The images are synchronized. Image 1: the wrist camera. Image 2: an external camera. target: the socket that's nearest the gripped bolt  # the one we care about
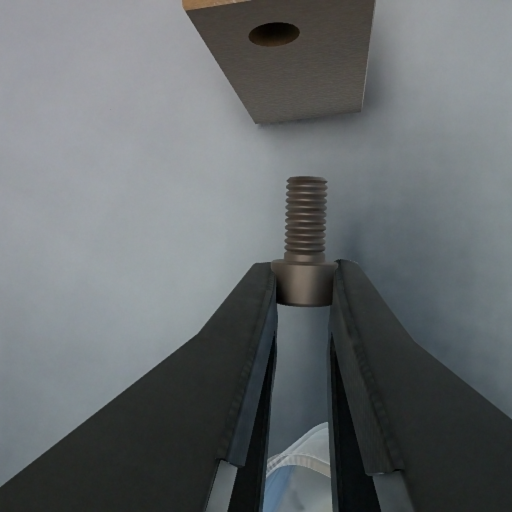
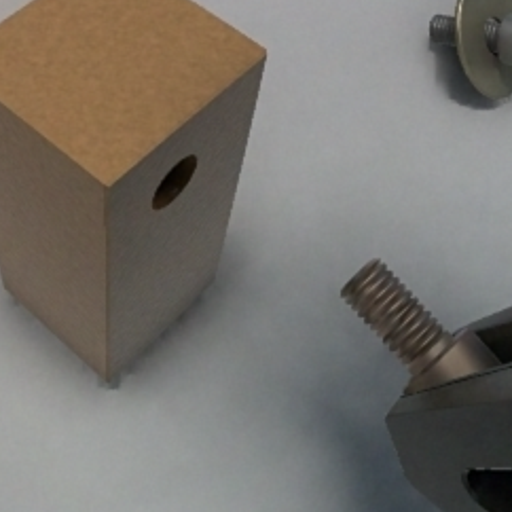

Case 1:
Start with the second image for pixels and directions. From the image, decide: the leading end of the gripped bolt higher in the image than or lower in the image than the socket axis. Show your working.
Leading end at [357, 274], socket at [174, 182]
Gap along the axis ≈ 30.0 mm
Pushed straight in, it lands at [198, 150]
Its miss has a component of 40.0 px up in the image
Scale that way ≈ 6.63 px/mm
Offset = 40.0 / 6.63 = 6.0 mm
So: Higher
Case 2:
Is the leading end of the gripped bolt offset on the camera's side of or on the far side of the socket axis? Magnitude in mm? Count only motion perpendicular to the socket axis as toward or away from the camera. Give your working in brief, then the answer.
The second image: leading end at [357, 274], socket at [174, 182]
The first image: leading end at [307, 177], socket at [274, 35]
Let g be the gap along the axis, d the offset away from the second image's camera, and s the offset downward in the second image
s ≈ -6.0 mm
In the second image it looks 28.0 mm out along the axis: 0.94 g + 0.33 d + 0.01 s = 28.0
In the first image it looks 4.5 mm across the axis (right is positive): 0.59 d - 0.81 s = 4.5
Solving: g = 30.1 mm, d = -0.6 mm
So: Camera's side, 0.6 mm
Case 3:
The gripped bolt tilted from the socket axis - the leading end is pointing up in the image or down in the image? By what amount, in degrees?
Up, 7°
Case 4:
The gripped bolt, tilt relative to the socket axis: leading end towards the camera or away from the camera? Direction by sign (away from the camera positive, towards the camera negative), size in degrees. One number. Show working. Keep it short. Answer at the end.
If it were straight, the gripped bolt would be seen about 85° from end-on
It's seen about 86° from end-on
Its tail end leans 86 - 85 = 1° away from the camera, so its leading end points towards the camera
So: -1
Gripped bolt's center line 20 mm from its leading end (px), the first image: [303, 281]
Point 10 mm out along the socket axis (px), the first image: [277, 84]
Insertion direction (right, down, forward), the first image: [-0.06, -1.00, 0.03]
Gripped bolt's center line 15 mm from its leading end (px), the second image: [429, 352]
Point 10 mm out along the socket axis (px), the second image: [225, 222]
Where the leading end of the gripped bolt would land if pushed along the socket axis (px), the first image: [296, 23]
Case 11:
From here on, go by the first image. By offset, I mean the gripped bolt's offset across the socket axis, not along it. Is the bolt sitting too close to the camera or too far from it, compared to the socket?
Too close
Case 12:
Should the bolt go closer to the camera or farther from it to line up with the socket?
Farther
